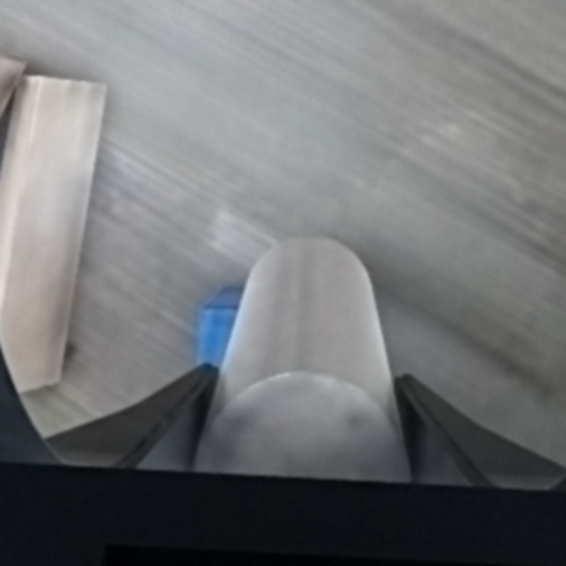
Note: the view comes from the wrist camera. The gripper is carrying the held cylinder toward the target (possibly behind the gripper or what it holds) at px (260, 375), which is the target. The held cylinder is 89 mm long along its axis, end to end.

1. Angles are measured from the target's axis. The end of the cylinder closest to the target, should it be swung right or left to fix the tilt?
It should be swung right.

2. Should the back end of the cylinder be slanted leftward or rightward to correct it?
It should be slanted leftward.

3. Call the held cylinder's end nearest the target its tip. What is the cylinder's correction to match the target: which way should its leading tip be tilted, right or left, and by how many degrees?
Right, 4 degrees

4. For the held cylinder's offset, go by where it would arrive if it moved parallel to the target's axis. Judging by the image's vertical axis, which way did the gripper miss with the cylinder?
Up

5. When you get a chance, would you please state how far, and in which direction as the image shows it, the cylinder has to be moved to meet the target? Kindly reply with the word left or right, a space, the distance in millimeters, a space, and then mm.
left 11 mm

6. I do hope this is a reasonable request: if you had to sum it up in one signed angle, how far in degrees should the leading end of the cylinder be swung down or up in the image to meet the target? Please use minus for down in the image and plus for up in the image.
-5°

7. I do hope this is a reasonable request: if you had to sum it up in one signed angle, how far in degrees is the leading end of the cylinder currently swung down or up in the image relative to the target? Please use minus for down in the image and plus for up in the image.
+5°
